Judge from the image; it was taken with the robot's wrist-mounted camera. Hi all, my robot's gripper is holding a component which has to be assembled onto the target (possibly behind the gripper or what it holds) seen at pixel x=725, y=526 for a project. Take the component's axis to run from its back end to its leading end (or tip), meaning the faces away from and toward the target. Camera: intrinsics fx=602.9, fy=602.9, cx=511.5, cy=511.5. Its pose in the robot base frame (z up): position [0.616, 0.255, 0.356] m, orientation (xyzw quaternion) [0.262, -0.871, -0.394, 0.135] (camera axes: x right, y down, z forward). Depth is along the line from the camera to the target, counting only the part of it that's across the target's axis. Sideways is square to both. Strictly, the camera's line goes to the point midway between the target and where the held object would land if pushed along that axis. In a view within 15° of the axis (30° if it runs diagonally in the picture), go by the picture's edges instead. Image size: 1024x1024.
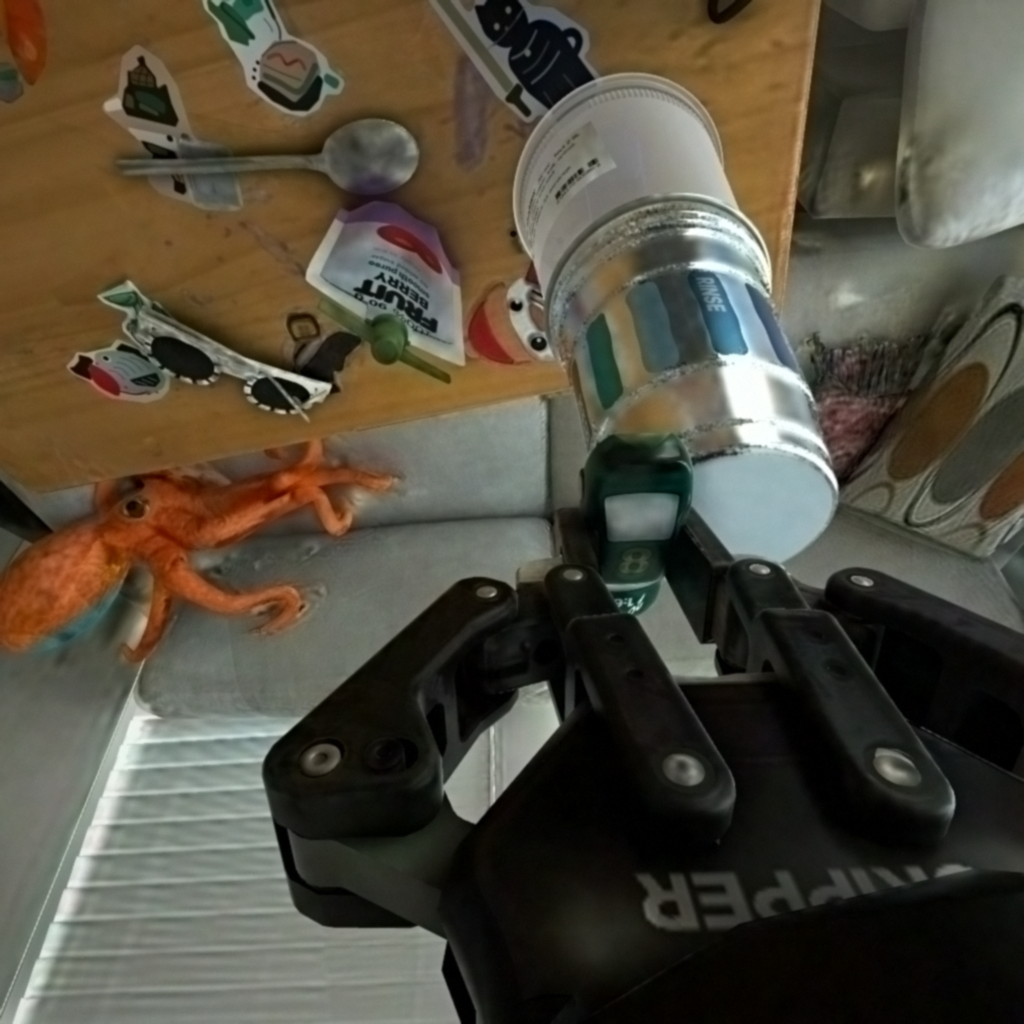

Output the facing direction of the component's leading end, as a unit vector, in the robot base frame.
[0.01, -0.02, -1.00]
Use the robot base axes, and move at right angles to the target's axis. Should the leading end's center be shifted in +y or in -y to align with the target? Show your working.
Move right ≈ 29.1 mm, along [-0.58, -0.81, 0.00]
Move away from the camera ≈ 19.8 mm, along [-0.81, 0.58, 0.00]
y: 29.1 × -0.81 + 19.8 × 0.58 = -12.1 mm
Answer: -y
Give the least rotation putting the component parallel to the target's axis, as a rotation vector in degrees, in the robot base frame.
[1, 1, 0]
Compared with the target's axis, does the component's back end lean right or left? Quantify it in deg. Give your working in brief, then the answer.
Leading end at [619, 522]
10 mm back along its center line: [624, 550]
If it were straight, that would be at [624, 550]
The difference has a component of 0.1 px left
At about 3.64 px/mm, that's 0.1 / 3.64 = 0.0 mm
Its back end leans asin(0.0 / 10) = 0° that way
Answer: 0°
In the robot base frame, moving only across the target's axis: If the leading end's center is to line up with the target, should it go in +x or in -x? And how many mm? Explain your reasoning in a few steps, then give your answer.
Move right ≈ 29.1 mm, along [-0.58, -0.81, 0.00]
Move away from the camera ≈ 19.8 mm, along [-0.81, 0.58, 0.00]
x: 29.1 × -0.58 + 19.8 × -0.81 = -32.9 mm
Answer: 32.9 mm -x
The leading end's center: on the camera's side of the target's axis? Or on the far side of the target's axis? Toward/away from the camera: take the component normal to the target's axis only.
camera's side
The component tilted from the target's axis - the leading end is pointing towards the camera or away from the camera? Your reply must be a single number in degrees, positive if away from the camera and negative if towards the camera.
-1
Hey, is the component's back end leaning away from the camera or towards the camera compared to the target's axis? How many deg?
1° away
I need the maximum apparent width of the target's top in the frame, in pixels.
227
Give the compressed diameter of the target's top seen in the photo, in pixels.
129
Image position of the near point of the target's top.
[714, 454]
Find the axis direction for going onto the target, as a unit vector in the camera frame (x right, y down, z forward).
[-0.03, -0.76, 0.65]
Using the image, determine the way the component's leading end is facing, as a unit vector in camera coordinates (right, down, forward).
[-0.03, -0.77, 0.64]
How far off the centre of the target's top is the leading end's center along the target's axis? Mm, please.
4.3 mm
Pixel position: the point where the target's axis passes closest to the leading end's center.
[729, 537]
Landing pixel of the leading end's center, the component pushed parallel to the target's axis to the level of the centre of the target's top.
[617, 510]
